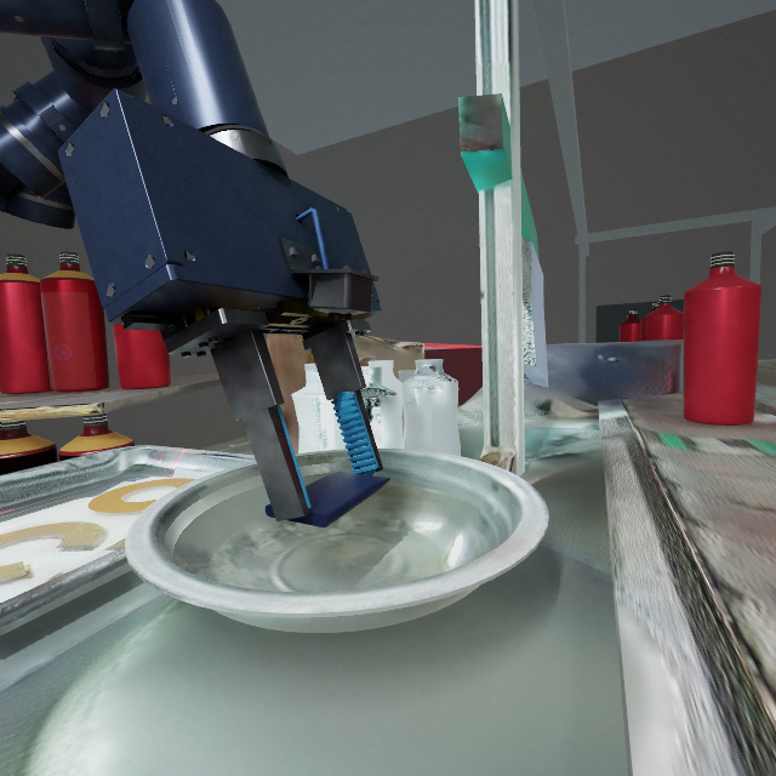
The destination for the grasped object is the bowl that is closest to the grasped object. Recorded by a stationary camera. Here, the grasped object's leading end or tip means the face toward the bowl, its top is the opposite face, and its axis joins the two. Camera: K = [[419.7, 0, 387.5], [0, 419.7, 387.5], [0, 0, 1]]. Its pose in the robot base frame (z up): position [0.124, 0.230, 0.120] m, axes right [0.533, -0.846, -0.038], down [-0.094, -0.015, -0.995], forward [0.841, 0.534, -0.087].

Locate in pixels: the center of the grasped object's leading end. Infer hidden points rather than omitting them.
(330, 500)

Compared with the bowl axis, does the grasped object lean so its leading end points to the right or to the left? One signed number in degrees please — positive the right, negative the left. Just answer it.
0

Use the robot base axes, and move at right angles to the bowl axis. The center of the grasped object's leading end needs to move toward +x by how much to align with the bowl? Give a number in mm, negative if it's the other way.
13.9

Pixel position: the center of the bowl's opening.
(348, 496)

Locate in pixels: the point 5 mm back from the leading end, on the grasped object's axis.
(330, 491)

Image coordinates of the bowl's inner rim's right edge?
(507, 483)

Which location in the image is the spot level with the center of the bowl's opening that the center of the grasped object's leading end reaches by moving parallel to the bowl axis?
(330, 504)

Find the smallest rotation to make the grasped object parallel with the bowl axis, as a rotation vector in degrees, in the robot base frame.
[-1, 0, 0]

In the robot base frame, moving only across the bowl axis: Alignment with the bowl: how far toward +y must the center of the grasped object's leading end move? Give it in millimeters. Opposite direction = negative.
-0.8

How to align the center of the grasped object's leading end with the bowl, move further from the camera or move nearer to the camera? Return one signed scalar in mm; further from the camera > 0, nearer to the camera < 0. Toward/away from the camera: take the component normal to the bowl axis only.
10.2

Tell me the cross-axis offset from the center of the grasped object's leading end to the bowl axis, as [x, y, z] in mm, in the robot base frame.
[13.9, -0.8, 0.0]

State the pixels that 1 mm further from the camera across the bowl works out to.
0.6

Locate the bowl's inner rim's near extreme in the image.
(358, 589)

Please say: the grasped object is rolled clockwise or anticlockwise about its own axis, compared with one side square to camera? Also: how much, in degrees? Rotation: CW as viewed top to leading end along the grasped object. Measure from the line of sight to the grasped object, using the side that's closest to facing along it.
Clockwise, 35°

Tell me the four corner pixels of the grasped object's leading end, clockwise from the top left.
(266, 516), (332, 480), (385, 487), (327, 528)

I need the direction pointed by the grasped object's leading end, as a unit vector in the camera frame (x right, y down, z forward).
[0.03, 0.99, 0.10]

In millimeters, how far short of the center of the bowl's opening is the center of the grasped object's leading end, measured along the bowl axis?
1.9 mm
